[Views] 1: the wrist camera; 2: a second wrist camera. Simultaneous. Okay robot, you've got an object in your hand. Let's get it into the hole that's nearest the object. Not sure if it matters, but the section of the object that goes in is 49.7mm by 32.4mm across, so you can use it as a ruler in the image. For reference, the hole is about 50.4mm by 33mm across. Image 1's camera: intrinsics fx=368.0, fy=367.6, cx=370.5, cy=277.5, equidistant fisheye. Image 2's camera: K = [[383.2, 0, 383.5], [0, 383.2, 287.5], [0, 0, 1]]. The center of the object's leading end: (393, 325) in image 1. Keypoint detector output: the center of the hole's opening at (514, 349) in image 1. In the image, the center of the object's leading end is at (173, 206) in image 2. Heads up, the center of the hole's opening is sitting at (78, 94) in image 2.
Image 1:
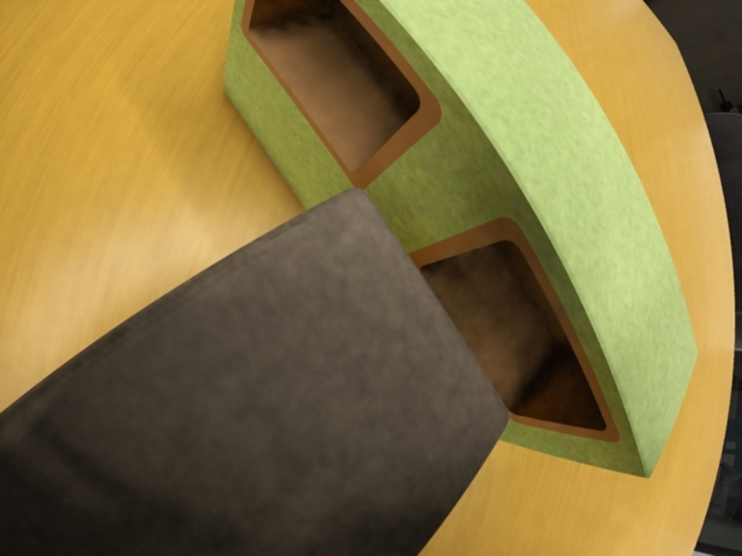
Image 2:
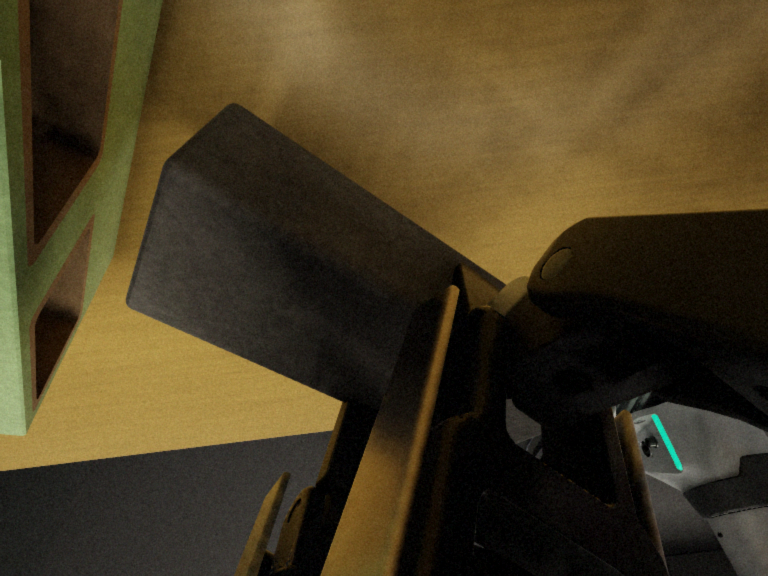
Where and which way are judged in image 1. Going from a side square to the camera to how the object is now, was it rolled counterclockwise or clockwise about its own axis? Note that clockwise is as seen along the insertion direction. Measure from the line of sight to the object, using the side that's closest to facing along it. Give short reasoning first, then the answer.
Across its leading end, its midline runs from (319, 218) to (455, 415)
Square to the camera, that would run from (307, 237) to (479, 412)
So it's rolled about 17° clockwise
So: Clockwise
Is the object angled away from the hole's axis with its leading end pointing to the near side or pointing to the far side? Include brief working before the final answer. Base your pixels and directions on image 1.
If it were straight, the object would be seen about 69° from end-on
It's seen about 56° from end-on
Its tail end leans 69 - 56 = 13° to the near side, so its leading end points to the far side
So: Far side
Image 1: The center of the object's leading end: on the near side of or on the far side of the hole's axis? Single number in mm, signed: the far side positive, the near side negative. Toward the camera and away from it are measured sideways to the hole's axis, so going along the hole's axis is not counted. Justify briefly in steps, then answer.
Image 1: leading end at (393, 325), hole at (514, 349)
Image 2: leading end at (173, 206), hole at (78, 94)
Let g be the gap along the axis, d the offset away from image 1's camera, and s the offset to the right in image 1
s ≈ -21.5 mm
In image 1 it looks 11.1 mm out along the axis: 0.85 g + 0.52 d + 0.08 s = 11.1
In image 2 it looks 15.2 mm across the axis (down is positive): -0.88 d - 0.48 s = 15.2
Solving: g = 18.5 mm, d = -5.5 mm
So: -5.5
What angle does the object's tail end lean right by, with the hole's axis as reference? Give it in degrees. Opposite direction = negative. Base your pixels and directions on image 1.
5
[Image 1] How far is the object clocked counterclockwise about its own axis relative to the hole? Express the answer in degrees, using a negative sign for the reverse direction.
0
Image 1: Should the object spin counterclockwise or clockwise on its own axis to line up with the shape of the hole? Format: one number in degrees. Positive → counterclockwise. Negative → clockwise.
0
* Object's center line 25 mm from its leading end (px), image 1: (299, 414)
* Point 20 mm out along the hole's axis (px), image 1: (457, 414)
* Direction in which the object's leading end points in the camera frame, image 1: [0.63, -0.51, 0.59]
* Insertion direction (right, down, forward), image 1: [0.72, -0.57, 0.40]
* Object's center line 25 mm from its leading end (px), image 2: (269, 257)
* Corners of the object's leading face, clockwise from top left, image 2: (160, 159), (231, 96), (180, 232), (119, 307)
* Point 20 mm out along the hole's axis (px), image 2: (199, 147)
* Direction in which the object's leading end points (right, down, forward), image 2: [-0.82, -0.46, -0.34]
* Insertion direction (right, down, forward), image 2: [-0.83, -0.29, -0.48]
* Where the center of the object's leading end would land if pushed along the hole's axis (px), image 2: (80, 172)
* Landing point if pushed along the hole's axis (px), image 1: (453, 271)
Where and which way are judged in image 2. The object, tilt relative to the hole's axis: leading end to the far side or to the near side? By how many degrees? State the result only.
9° to the far side
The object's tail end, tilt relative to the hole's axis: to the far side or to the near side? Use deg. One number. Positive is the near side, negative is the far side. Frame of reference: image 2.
9
